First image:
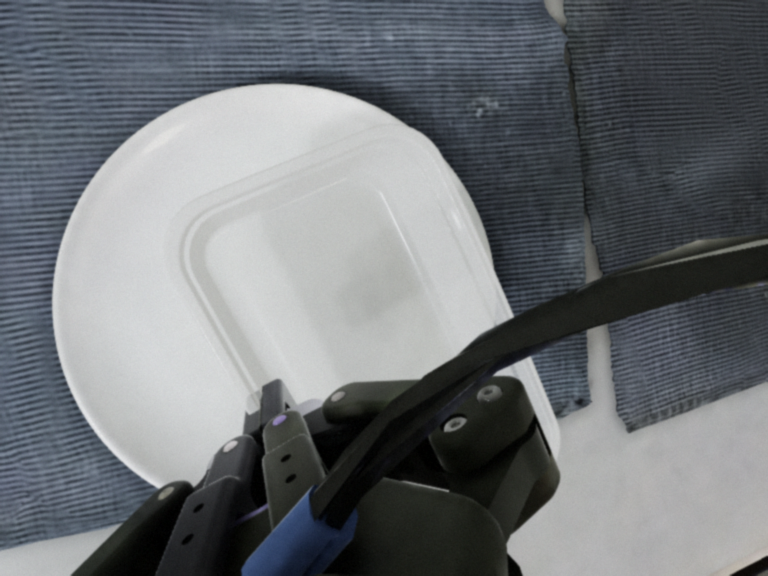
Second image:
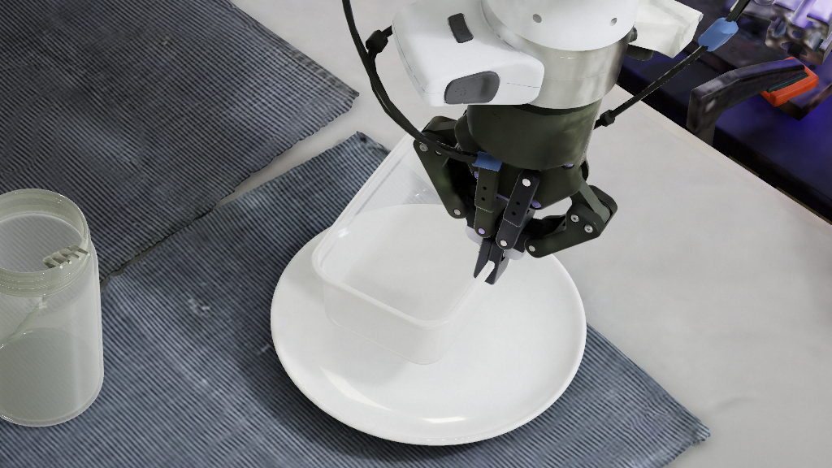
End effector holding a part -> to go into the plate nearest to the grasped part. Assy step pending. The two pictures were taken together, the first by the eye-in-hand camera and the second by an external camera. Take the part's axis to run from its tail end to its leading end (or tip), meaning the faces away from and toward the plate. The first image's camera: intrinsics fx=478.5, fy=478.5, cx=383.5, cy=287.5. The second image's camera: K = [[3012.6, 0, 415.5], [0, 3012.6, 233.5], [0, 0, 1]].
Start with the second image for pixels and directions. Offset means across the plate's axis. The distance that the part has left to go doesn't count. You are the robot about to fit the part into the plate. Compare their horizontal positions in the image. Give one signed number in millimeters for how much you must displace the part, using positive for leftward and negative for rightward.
-4.2 mm
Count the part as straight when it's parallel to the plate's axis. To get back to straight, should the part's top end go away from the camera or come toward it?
Toward
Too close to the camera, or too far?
Too far.
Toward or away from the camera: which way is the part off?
Away from the camera
